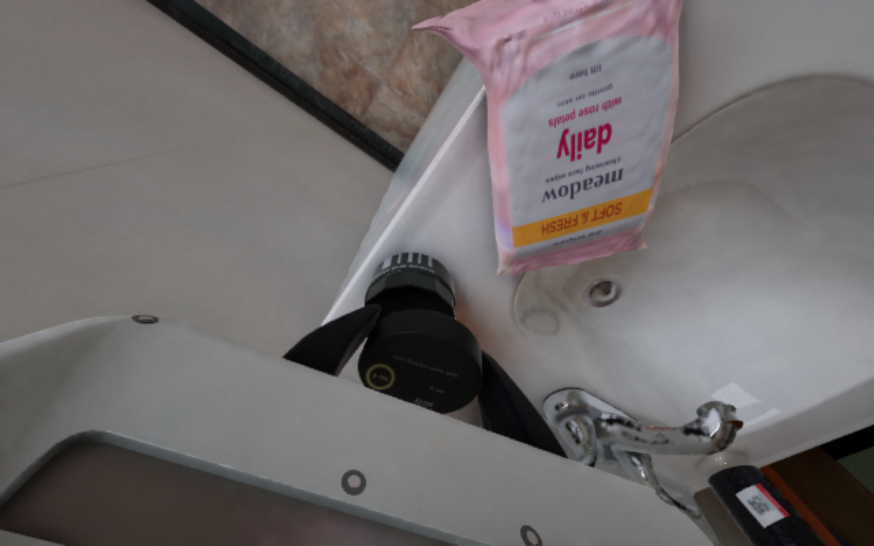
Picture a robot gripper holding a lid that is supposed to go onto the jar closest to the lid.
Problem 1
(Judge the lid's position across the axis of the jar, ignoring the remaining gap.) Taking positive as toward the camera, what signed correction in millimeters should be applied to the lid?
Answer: +4.9 mm
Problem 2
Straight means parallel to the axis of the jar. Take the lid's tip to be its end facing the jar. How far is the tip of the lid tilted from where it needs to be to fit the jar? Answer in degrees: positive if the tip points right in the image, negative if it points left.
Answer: +7°
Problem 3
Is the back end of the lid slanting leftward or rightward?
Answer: It slants leftward.
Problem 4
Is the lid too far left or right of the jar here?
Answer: right
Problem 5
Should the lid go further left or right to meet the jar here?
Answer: left
